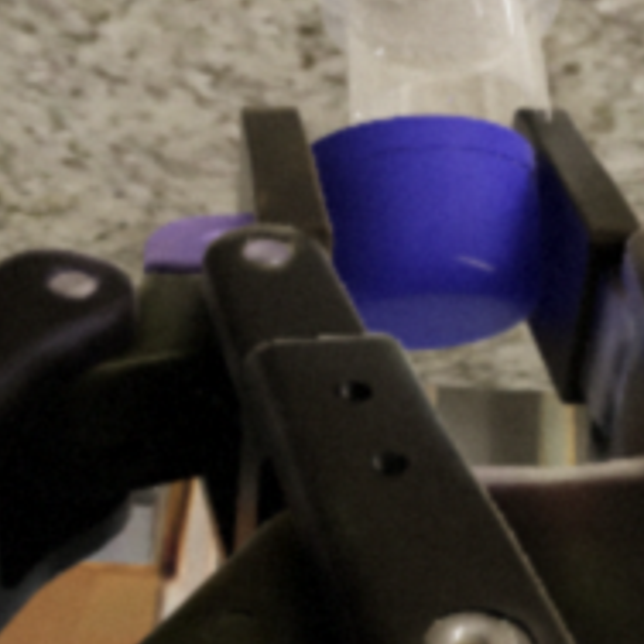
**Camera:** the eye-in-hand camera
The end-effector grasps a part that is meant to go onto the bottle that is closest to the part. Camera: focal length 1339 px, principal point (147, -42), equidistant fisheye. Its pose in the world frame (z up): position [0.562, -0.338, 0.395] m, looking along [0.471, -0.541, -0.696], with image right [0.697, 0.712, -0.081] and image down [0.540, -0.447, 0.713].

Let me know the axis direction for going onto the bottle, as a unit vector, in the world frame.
[0.00, 0.00, -1.00]
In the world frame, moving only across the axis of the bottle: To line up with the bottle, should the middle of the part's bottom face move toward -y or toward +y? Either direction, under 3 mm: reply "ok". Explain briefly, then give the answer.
Move to the right ≈ 5.1 mm, along [0.54, 0.84, 0.00]
Move away from the viewer ≈ 0.0 mm, along [0.84, -0.54, 0.00]
y: 5.1 × 0.84 + 0.0 × -0.54 = 4.3 mm
So: +y
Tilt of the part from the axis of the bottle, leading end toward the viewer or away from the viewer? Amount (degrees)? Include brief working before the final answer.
If it were straight, the part would be seen about 55° from end-on
It's seen about 66° from end-on
Its tail end leans 66 - 55 = 11° away from the viewer, so its leading end points toward the viewer
So: 11° toward
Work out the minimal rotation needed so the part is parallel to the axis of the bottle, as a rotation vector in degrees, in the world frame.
[-6, -10, 0]
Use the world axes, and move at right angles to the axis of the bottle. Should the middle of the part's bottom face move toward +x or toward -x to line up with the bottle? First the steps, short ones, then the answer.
Move to the right ≈ 5.1 mm, along [0.54, 0.84, 0.00]
Move away from the viewer ≈ 0.0 mm, along [0.84, -0.54, 0.00]
x: 5.1 × 0.54 + 0.0 × 0.84 = 2.8 mm
So: +x
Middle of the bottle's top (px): (450, 128)
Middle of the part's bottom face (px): (412, 167)
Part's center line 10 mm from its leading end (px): (417, 244)
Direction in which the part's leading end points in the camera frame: [0.03, -0.84, 0.54]
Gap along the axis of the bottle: 5.4 mm
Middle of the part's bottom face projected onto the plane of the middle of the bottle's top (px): (410, 132)
